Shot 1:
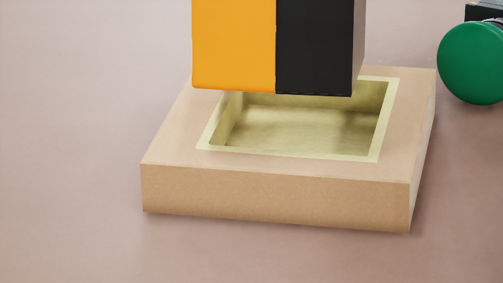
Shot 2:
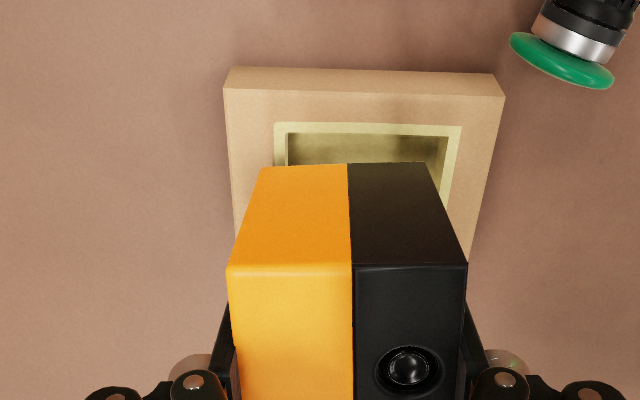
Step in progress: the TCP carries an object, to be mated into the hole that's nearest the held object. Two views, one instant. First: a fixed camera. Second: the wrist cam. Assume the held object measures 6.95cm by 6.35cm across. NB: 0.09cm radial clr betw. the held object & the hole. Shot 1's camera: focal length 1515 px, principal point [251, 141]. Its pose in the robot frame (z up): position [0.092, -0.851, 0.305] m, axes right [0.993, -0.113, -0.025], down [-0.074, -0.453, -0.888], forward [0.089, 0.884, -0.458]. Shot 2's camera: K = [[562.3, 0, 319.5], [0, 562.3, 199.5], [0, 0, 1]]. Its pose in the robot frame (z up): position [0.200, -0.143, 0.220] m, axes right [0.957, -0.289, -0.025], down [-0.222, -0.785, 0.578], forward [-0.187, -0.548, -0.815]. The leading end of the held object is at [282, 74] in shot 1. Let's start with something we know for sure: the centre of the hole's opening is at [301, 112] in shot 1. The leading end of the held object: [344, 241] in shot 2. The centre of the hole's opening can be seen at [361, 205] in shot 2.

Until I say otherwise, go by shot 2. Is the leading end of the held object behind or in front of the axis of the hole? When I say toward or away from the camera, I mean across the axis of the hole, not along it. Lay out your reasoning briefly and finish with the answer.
Shot 2: leading end at [344, 241], hole at [361, 205]
Shot 1: leading end at [282, 74], hole at [301, 112]
Let g be the gap along the axis, d the offset away from shot 2's camera, and s the offset to the right in shot 2
s ≈ -7.7 mm
In shot 2 it looks 14.1 mm out along the axis: 0.59 g + 0.81 d + 0.02 s = 14.1
In shot 1 it looks 15.5 mm out along the axis: 0.9 g - 0.44 d - 0.04 s = 15.5
Solving: g = 18.8 mm, d = 3.9 mm
Final answer: behind
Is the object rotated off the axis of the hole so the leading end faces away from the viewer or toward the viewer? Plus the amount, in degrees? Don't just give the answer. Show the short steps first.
If it were straight, the object would be seen about 40° from end-on
It's seen about 28° from end-on
Its back end leans 40 - 28 = 12° toward the viewer, so its leading end points away from the viewer
Final answer: away, 12 deg
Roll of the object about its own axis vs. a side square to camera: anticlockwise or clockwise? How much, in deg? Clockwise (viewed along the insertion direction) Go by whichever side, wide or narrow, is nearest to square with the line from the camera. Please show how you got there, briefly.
Across its leading end, its midline runs from [267, 242] to [421, 240]
Square to the camera, that would run from [267, 243] to [421, 239]
So it's rolled about 0°
Final answer: 0 deg
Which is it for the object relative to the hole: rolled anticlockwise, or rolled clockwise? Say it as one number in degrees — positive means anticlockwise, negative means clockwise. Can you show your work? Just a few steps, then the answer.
Across its leading end, its midline runs from [267, 242] to [421, 240]
Matched to the hole, that would run from [267, 238] to [421, 244]
So it's rolled about 3° anticlockwise
Final answer: 3
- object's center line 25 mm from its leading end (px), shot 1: [282, 15]
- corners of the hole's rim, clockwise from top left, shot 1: [243, 72], [389, 81], [367, 156], [207, 145]
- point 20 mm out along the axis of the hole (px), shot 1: [301, 68]
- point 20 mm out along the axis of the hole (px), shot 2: [362, 235]
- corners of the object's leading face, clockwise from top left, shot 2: [261, 163], [425, 160], [418, 310], [272, 312]
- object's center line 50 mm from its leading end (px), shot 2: [345, 312]
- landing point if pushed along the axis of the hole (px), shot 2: [343, 213]
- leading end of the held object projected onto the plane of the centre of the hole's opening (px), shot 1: [282, 115]
